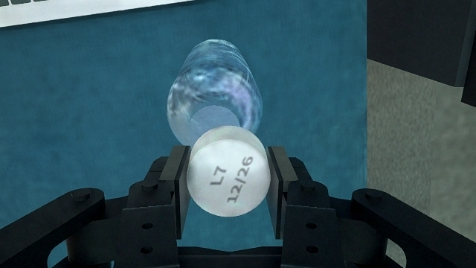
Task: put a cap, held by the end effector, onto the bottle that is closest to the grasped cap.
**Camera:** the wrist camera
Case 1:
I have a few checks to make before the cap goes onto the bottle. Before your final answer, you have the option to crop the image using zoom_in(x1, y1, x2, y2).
zoom_in(140, 100, 300, 260)
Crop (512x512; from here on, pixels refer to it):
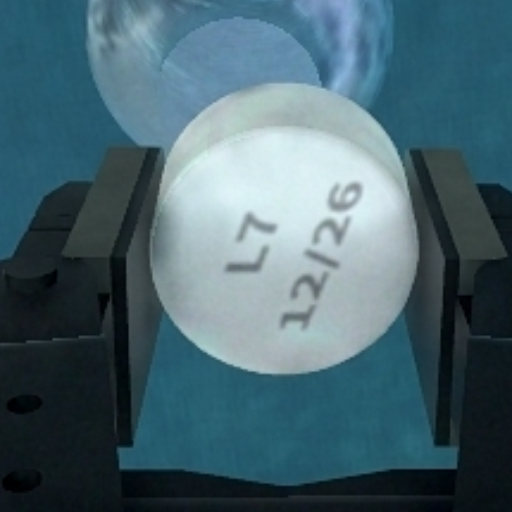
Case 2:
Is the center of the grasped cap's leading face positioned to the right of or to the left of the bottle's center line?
Right
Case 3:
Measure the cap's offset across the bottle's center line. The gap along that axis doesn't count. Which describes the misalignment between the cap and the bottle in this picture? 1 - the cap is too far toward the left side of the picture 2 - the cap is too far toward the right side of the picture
2
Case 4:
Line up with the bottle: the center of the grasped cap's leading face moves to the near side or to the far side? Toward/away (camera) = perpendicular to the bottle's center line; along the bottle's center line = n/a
Near side
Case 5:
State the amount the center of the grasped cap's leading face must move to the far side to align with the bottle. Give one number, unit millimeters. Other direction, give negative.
-2.7
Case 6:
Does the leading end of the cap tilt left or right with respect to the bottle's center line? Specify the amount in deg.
1° right
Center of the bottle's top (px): (239, 98)
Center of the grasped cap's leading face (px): (284, 200)
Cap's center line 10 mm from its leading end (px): (284, 230)
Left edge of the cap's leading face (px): (160, 206)
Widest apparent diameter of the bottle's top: 167 px
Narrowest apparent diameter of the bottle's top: 155 px
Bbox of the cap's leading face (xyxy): [160, 81, 407, 311]
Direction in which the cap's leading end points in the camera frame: [-0.04, -0.30, 0.95]
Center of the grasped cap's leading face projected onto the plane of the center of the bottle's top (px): (275, 112)
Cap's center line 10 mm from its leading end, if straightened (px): (287, 232)
